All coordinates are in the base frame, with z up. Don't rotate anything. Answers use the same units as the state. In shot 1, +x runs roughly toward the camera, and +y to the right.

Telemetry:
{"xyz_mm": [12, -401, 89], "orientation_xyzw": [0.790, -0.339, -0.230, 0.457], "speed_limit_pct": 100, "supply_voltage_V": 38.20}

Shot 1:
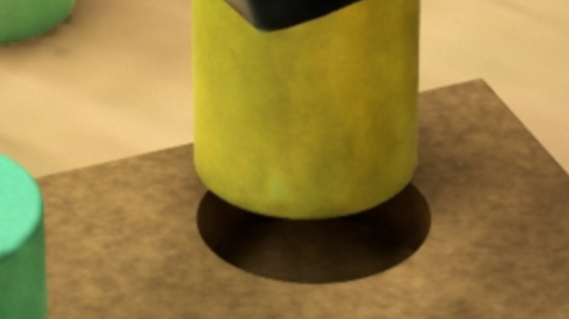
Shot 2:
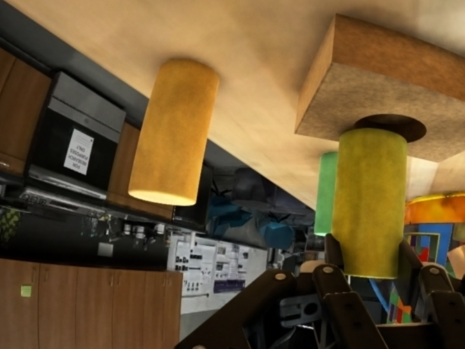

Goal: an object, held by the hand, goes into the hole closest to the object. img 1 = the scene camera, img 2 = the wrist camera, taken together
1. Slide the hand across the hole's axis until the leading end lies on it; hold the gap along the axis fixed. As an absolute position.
[25, -398, 89]
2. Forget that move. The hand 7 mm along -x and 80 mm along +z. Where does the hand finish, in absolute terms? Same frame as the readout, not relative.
[5, -401, 169]
